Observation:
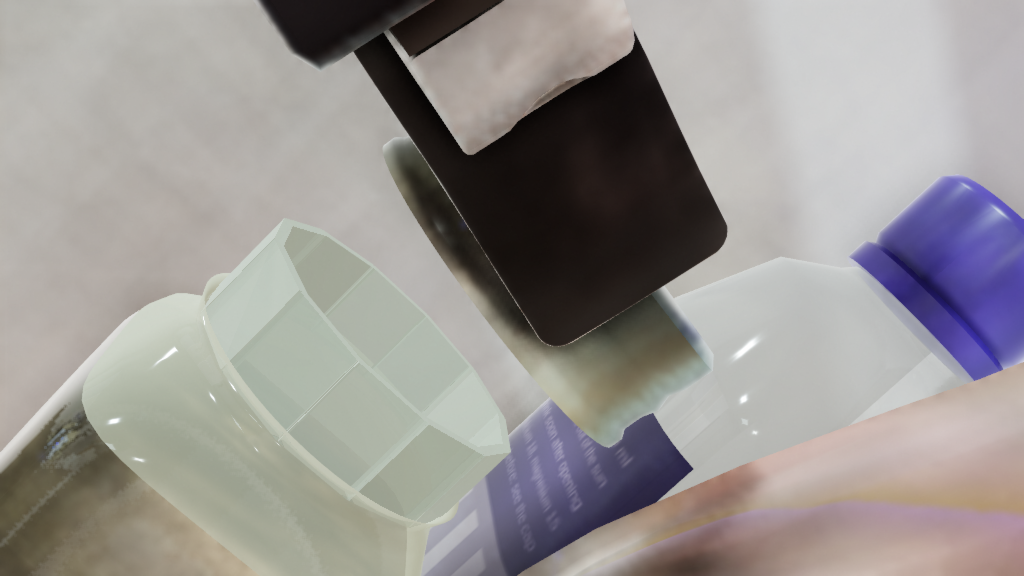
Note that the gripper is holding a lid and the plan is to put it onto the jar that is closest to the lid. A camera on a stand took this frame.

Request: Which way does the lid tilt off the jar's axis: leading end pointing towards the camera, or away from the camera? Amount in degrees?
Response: 2° towards
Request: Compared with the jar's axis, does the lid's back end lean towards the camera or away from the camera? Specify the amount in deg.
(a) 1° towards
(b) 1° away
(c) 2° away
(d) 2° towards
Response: c
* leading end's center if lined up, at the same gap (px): (467, 265)
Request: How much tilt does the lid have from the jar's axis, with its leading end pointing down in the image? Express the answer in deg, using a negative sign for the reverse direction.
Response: -7
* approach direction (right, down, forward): [-0.71, 0.69, 0.15]
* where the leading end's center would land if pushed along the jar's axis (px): (429, 362)
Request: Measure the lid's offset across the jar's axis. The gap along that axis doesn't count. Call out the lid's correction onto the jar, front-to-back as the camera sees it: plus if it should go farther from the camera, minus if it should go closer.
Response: -1.6 mm
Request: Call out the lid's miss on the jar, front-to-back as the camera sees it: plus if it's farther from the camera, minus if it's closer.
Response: +1.6 mm
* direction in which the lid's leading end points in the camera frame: [-0.80, 0.59, 0.12]
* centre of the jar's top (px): (397, 334)
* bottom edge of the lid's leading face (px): (610, 443)
